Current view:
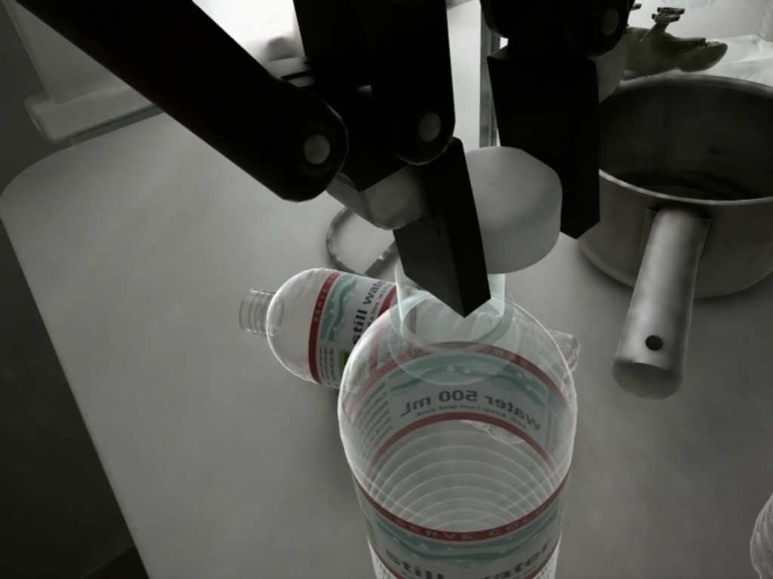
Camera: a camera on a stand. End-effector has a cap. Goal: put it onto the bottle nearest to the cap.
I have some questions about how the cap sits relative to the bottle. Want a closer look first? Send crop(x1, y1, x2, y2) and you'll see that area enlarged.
crop(350, 70, 700, 420)
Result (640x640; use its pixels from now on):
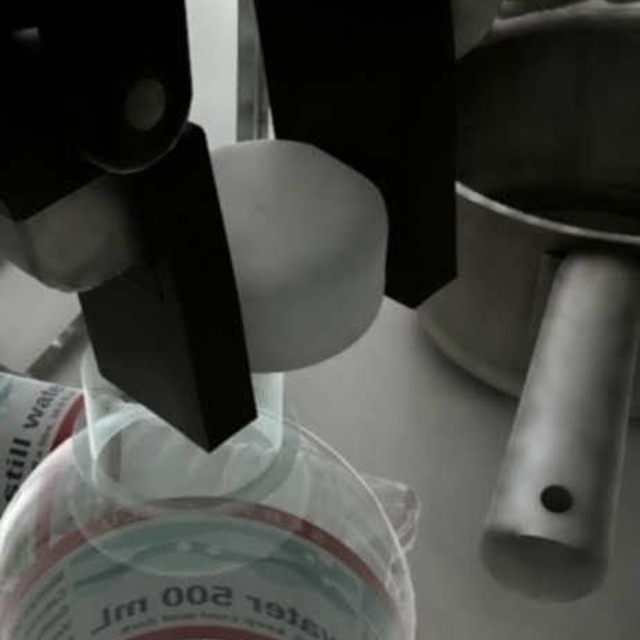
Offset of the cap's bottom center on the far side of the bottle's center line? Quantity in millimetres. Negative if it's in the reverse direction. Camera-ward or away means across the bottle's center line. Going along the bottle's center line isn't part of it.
6.0
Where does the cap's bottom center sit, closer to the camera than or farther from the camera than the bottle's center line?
farther
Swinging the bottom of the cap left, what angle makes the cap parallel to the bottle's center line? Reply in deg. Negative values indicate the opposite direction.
1
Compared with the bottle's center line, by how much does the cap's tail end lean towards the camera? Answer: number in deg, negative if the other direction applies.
8
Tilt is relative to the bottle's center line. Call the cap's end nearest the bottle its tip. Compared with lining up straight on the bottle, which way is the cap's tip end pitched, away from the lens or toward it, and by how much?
Away from the lens, 8°
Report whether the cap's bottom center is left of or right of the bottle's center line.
right
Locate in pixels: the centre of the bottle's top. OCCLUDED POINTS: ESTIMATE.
(184, 430)
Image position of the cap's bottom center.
(262, 284)
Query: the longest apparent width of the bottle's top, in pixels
228 px
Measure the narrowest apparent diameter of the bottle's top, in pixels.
156 px
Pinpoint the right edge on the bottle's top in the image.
(300, 428)
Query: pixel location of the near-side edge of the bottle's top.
(183, 514)
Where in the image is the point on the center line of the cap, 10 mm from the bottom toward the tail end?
(262, 220)
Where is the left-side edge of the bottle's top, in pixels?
(71, 431)
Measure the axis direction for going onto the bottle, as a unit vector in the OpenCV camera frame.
[0.10, 0.74, 0.67]
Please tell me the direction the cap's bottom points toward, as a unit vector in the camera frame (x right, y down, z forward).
[0.13, 0.63, 0.76]
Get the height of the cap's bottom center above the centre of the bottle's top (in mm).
17.8 mm
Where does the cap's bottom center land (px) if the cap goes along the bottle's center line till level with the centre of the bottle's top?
(261, 396)
